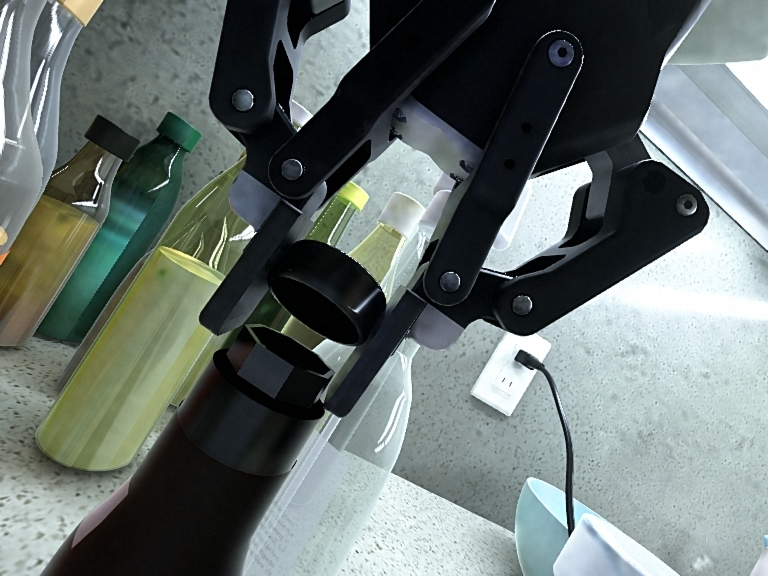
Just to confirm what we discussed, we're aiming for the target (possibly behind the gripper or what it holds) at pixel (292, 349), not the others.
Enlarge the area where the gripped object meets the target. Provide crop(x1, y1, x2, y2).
crop(240, 210, 430, 400)
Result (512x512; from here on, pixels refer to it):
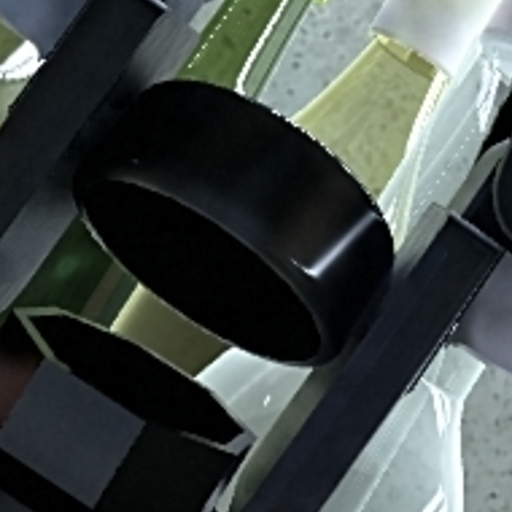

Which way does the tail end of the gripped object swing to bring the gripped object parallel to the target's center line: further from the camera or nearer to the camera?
nearer

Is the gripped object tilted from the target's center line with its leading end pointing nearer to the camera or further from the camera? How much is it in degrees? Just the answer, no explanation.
nearer, 26°

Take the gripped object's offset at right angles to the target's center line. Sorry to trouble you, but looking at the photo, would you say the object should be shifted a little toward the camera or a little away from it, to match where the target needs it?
toward

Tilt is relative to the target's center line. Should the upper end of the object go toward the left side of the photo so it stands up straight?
Yes

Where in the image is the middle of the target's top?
(140, 376)

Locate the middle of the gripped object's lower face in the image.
(200, 276)

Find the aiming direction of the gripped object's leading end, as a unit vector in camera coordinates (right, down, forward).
[-0.48, 0.74, -0.47]

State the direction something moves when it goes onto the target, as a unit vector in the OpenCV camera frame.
[-0.53, 0.85, -0.03]

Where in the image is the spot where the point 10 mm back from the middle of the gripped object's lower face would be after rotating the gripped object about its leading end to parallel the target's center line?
(252, 193)

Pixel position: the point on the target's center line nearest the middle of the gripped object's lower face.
(200, 280)

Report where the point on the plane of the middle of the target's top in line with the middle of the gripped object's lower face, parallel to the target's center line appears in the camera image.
(142, 369)

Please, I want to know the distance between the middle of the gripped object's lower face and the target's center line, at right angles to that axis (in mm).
3 mm
